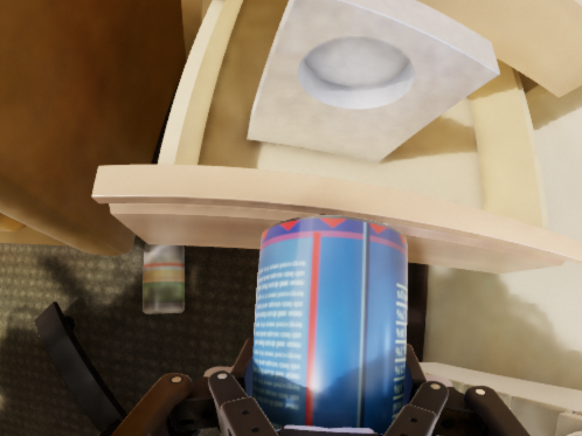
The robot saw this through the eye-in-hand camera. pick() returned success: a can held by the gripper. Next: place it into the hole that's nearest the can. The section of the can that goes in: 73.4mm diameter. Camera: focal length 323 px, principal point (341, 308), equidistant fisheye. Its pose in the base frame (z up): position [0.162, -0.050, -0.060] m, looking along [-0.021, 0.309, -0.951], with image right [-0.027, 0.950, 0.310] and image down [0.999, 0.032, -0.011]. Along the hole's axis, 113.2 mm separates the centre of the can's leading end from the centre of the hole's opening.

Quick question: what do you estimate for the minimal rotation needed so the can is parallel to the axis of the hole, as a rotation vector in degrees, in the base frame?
[0, 4, 2]
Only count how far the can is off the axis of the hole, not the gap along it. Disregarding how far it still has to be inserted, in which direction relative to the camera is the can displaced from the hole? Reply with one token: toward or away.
toward
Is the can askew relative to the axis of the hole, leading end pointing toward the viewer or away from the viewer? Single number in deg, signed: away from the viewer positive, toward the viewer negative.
+5
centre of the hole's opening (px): (356, 77)
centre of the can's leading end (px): (334, 241)
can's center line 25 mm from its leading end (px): (332, 290)
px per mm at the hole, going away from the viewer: 1.0
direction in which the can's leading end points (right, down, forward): [0.04, -0.99, 0.10]
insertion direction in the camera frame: [0.03, -1.00, 0.02]
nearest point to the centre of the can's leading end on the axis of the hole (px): (353, 244)
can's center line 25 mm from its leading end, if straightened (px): (332, 290)
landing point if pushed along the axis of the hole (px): (340, 72)
